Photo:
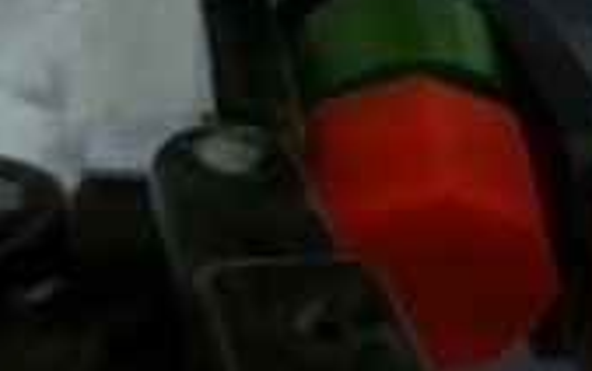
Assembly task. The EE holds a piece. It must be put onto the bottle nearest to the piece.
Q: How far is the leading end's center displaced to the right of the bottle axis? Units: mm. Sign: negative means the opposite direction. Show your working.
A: Leading end at (399, 178), bottle at (406, 139)
Gap along the axis ≈ 4.1 mm
Pushed straight on, it lands at (391, 146)
Its miss has a component of 16.2 px to the left
Scale that way ≈ 10.73 px/mm
Offset = 16.2 / 10.73 = 1.5 mm
Answer: -1.5

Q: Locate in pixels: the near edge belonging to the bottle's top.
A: (388, 62)

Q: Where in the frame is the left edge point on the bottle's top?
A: (301, 162)

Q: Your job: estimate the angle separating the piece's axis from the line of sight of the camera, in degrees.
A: 44

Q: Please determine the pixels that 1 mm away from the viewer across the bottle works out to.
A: 7.5

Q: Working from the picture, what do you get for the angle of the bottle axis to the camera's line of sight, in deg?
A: 46
